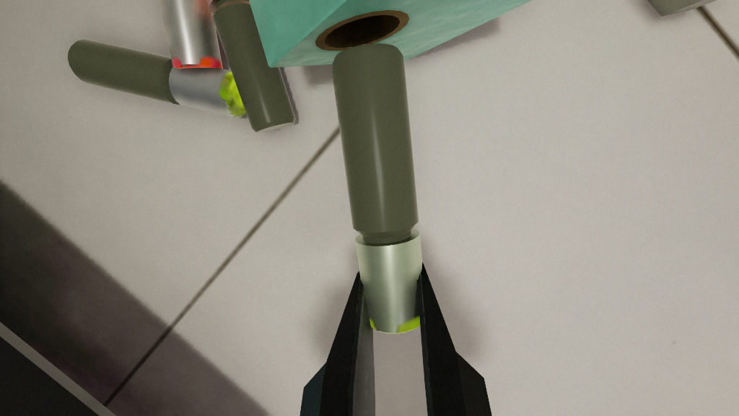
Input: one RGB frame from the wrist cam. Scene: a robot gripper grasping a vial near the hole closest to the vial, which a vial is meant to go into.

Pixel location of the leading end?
[366, 55]

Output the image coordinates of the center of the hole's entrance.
[361, 33]

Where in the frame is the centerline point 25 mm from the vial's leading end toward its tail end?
[377, 149]

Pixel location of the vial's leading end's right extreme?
[402, 50]

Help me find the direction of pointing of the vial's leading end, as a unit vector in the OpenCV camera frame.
[-0.12, -0.98, -0.18]

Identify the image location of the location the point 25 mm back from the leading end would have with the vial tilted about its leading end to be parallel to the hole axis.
[386, 147]

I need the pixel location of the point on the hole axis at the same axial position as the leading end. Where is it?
[367, 56]

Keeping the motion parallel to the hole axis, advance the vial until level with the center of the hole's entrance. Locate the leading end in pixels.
[361, 32]

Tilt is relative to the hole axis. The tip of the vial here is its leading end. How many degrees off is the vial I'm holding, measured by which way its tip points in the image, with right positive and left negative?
6°

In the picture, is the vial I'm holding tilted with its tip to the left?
No

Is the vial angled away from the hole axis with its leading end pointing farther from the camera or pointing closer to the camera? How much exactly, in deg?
4 degrees farther

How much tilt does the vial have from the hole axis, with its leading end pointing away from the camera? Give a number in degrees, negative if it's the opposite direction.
4

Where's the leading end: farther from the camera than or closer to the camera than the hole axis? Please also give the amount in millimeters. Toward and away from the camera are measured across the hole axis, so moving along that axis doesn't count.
0.3 mm closer
